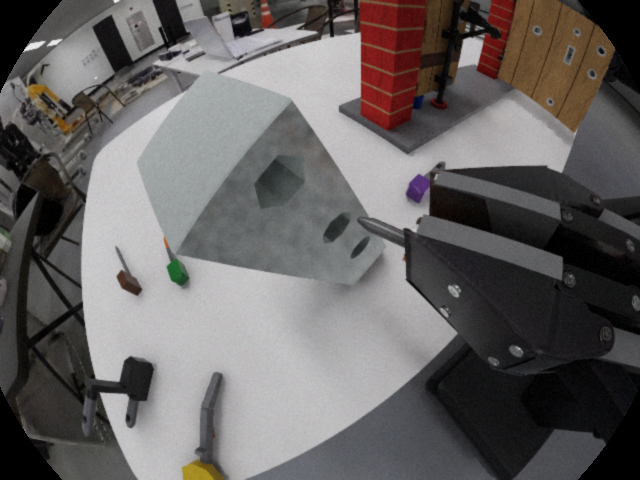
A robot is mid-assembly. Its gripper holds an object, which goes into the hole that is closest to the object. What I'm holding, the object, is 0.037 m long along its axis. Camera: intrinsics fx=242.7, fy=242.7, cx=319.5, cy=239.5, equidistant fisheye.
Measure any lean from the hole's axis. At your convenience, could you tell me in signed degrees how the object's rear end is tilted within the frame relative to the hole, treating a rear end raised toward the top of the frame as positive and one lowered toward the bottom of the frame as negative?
+15°
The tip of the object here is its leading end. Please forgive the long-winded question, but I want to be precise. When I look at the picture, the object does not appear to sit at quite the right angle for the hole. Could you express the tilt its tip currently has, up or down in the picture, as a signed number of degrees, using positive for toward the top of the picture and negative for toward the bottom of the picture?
-15°
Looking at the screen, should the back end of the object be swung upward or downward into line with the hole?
downward
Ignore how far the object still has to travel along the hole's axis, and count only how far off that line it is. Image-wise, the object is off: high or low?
High
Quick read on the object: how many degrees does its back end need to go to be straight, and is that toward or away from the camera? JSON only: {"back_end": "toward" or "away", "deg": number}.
{"back_end": "toward", "deg": 8}
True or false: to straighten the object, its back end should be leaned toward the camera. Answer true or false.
true
